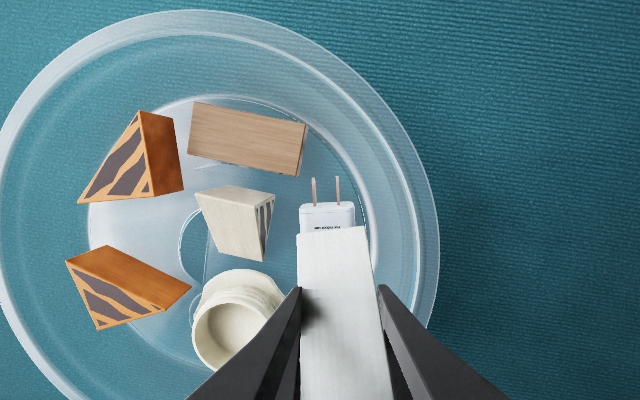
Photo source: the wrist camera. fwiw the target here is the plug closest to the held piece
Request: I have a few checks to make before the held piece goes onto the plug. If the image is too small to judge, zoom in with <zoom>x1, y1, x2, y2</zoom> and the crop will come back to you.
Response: <zoom>210, 140, 430, 360</zoom>
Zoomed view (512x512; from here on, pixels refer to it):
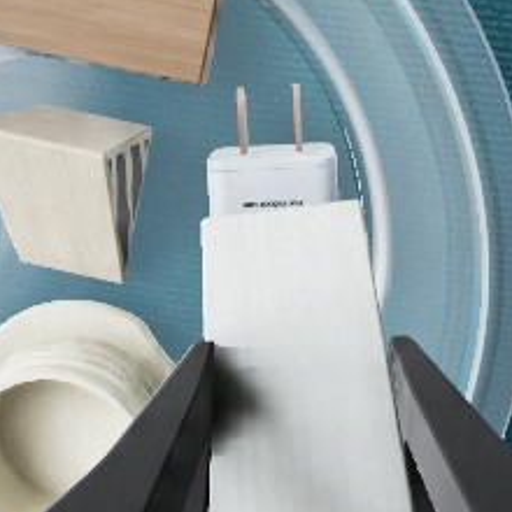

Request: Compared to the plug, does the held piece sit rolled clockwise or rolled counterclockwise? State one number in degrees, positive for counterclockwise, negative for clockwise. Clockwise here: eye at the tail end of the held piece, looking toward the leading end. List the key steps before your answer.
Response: Across its leading end, its midline runs from (220, 325) to (373, 308)
Matched to the plug, that would run from (219, 320) to (374, 314)
So it's rolled about 5° counterclockwise
Final answer: +5

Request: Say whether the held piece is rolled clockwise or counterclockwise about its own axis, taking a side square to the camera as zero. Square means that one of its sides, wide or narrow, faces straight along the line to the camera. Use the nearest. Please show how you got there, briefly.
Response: Across its leading end, its midline runs from (220, 325) to (373, 308)
Square to the camera, that would run from (219, 317) to (374, 317)
So it's rolled about 7° counterclockwise
Final answer: Counterclockwise

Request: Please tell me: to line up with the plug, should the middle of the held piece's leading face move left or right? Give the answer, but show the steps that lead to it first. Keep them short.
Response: Leading end at (296, 317), plug at (275, 254)
Gap along the axis ≈ 28.8 mm
Pushed straight on, it lands at (296, 263)
Its miss has a component of 20.9 px right
Scale that way ≈ 4.53 px/mm
Offset = 20.9 / 4.53 = 4.6 mm
Final answer: Left

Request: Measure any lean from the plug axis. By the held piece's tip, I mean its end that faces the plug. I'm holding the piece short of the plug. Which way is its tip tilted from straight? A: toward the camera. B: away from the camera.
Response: A

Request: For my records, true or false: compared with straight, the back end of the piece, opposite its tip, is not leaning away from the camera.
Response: False

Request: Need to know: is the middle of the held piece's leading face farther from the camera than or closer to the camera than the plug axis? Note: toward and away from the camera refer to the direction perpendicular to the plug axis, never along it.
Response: Farther

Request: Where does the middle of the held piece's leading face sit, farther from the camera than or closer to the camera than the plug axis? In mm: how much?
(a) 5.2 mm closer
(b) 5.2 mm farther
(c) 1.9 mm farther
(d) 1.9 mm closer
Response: c

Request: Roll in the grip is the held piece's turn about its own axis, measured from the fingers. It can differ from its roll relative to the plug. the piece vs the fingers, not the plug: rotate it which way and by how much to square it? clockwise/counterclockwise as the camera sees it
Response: clockwise, 5°

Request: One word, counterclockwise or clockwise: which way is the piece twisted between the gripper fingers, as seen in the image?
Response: counterclockwise
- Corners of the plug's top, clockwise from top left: (210, 161), (330, 155), (338, 344), (223, 348)
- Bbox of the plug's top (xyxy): [210, 155, 338, 348]
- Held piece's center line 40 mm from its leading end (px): (299, 477)
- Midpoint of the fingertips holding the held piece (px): (303, 368)
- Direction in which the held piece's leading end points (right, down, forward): [0.05, -0.22, 0.97]
